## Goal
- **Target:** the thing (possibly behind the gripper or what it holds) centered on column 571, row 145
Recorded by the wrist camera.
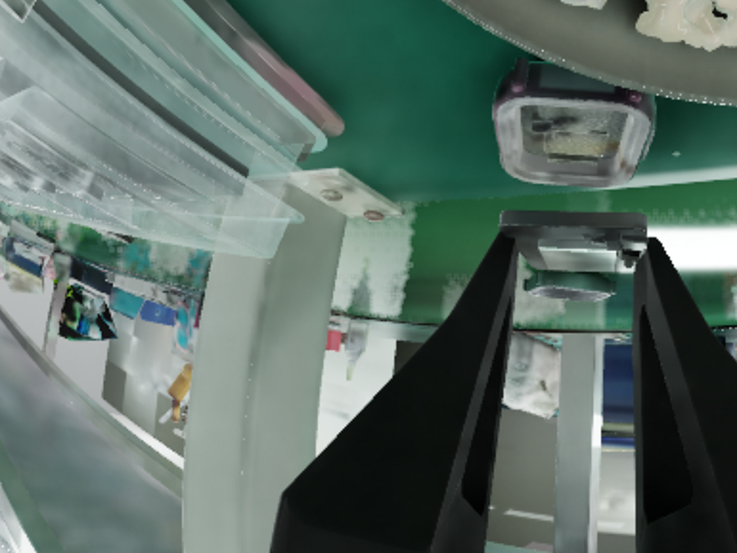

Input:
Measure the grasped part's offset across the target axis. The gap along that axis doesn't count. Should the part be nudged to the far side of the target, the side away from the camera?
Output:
No

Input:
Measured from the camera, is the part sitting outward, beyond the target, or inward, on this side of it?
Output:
Outward

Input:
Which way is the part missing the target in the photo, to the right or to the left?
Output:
It's missing it to the right.

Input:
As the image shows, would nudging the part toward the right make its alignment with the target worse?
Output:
Yes

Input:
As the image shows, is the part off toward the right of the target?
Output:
Yes
